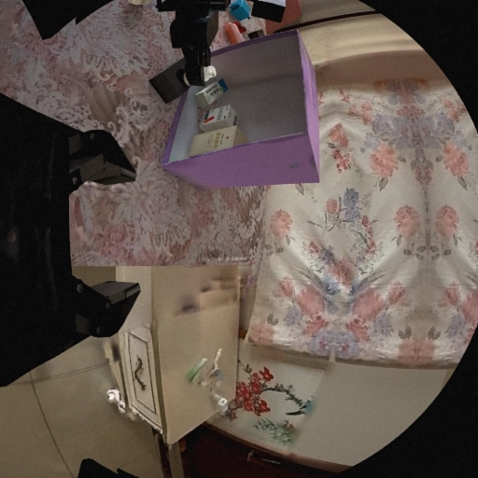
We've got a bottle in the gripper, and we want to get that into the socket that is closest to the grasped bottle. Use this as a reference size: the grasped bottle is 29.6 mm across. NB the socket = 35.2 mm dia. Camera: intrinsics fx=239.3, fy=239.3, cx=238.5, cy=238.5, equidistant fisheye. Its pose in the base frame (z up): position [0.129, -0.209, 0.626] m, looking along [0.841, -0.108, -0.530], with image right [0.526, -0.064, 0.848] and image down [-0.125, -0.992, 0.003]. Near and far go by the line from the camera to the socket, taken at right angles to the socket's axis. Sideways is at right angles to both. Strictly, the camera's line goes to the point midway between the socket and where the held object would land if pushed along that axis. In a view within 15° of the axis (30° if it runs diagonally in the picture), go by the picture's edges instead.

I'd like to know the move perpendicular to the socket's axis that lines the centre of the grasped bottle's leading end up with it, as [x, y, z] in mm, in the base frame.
[-8.7, 3.9, 0.0]

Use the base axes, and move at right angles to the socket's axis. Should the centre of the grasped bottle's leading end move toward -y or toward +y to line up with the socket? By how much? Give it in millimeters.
Hard to tell from this view: somewhere between 3 mm -y and 8 mm +y. I'd look again from closer, or from another side.

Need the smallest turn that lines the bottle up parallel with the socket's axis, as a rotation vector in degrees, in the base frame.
[-3, -8, 0]

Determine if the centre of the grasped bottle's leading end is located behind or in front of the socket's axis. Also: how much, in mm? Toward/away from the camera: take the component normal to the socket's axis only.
Unclear from this view: somewhere between 3 mm in front and 11 mm behind. A closer look or another angle would help.

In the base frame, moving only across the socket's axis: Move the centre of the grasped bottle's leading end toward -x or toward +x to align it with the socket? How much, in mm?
Unclear from this view: somewhere between 13 mm -x and 2 mm -x. A closer look or another angle would help.
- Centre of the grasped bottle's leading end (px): (187, 79)
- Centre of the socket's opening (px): (183, 76)
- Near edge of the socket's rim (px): (177, 79)
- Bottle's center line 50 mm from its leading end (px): (210, 71)
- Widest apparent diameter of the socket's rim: 18 px
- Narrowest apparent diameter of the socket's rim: 11 px
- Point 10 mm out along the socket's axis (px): (187, 74)
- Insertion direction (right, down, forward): [-0.85, 0.00, 0.53]
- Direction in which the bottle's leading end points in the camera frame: [-0.91, -0.04, 0.40]
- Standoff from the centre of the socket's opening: 3 mm
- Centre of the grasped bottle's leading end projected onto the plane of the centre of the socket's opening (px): (186, 79)
